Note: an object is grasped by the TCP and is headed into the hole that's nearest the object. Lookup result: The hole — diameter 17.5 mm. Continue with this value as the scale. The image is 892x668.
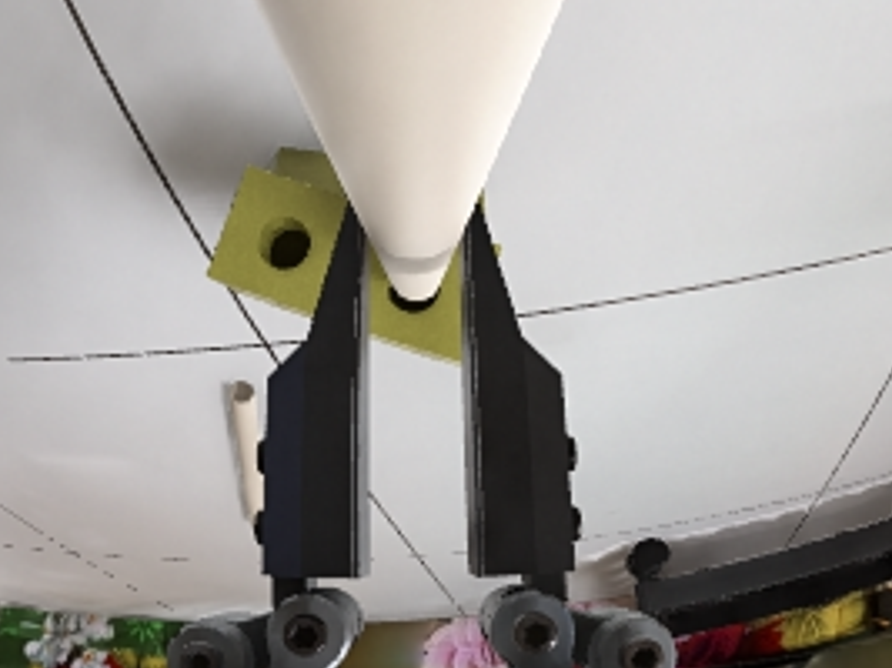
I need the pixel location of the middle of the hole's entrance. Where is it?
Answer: (413, 285)
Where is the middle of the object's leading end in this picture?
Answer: (416, 276)
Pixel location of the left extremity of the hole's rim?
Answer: (385, 285)
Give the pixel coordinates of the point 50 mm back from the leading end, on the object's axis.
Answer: (415, 261)
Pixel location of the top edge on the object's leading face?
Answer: (416, 251)
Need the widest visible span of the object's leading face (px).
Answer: 50 px
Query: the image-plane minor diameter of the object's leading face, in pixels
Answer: 49 px
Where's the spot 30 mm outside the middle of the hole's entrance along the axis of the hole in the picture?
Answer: (412, 271)
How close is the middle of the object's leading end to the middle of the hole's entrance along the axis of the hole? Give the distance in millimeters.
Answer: Can't tell exactly from nearly end-on: probably 0 to 8 mm. A look from the side would help.
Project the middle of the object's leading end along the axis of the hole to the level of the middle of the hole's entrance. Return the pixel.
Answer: (416, 277)
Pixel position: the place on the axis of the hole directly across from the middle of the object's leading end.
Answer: (413, 284)
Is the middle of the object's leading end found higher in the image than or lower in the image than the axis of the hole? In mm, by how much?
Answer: higher, 2.7 mm
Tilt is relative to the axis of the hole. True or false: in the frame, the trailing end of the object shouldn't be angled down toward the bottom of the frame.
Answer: True
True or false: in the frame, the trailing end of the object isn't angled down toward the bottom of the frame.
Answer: False
